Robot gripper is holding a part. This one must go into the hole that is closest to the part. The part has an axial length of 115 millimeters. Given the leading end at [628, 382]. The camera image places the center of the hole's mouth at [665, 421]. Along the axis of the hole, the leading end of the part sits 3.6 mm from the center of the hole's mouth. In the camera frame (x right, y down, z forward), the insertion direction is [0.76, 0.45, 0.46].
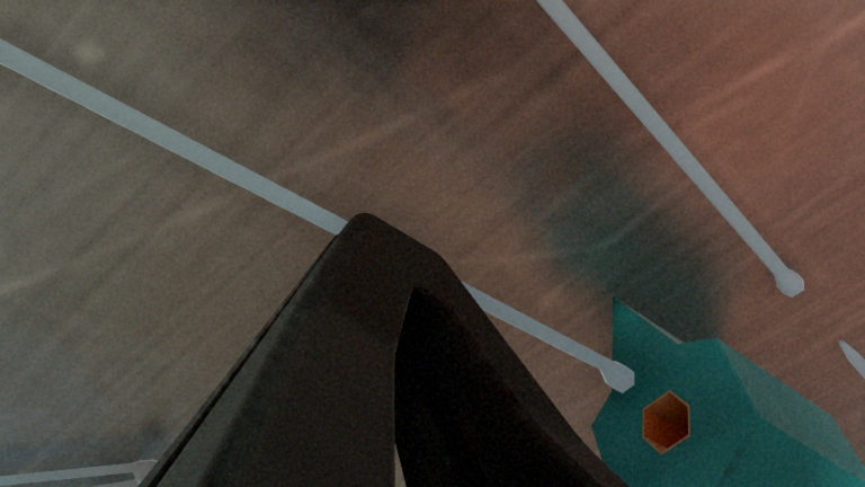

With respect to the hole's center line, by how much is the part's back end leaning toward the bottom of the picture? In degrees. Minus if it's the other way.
2
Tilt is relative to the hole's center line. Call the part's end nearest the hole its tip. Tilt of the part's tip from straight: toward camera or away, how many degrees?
Away, 4°
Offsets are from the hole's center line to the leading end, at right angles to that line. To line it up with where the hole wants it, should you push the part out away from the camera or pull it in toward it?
Pull in
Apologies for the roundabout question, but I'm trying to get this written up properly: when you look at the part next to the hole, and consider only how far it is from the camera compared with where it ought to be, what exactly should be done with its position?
Move it closer to the camera
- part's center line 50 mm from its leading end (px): [404, 267]
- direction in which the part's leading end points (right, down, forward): [0.75, 0.41, 0.52]
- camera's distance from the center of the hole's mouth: 12.9 cm
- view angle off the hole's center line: 41 degrees
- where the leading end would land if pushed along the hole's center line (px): [641, 389]
